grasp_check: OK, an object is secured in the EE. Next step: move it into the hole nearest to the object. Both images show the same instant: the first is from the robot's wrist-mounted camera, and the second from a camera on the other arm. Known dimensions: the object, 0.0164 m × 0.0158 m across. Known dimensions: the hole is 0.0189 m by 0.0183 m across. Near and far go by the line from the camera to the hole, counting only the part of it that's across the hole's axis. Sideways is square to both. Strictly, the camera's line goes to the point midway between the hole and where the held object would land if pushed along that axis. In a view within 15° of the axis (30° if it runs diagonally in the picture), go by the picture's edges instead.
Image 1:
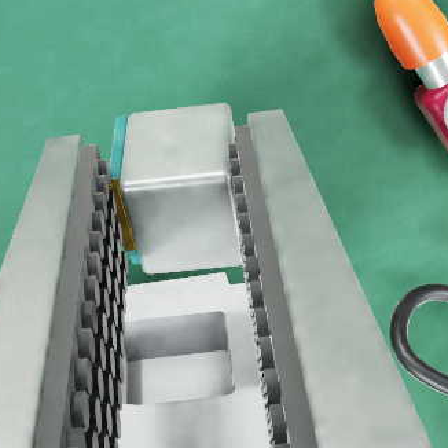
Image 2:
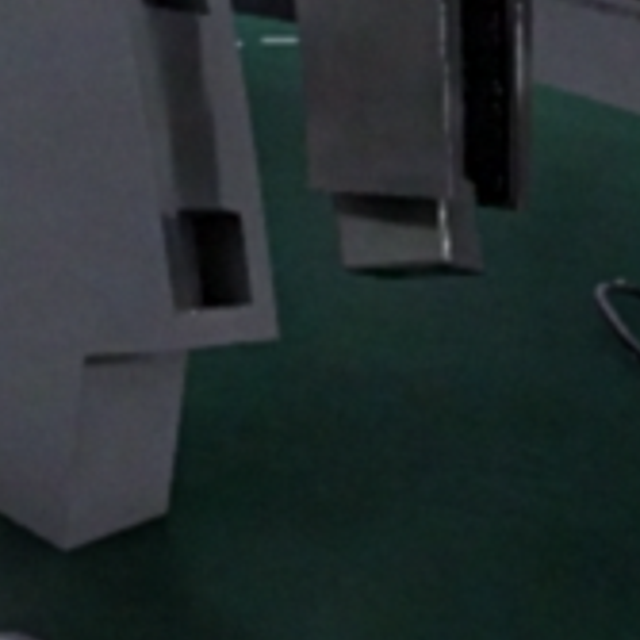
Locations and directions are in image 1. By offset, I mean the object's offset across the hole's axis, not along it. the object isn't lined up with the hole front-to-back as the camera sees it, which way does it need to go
back, away from the camera
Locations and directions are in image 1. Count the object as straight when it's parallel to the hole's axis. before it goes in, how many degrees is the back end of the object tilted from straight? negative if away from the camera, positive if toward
+4°
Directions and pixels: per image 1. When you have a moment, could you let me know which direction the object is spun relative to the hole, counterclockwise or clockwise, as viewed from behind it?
Clockwise
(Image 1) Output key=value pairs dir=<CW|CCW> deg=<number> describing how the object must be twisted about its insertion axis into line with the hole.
dir=CCW deg=5
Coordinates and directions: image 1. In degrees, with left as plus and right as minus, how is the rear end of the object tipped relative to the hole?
+4°
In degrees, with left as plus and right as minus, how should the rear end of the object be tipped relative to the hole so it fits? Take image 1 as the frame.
-4°
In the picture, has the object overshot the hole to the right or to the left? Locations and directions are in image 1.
It has overshot to the right.
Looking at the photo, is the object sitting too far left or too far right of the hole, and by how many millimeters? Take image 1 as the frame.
Too far right, 5.0 mm
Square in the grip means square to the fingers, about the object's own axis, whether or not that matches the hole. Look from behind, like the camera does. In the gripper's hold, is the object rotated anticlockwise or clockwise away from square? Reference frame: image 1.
It's rotated clockwise by 5 degrees.
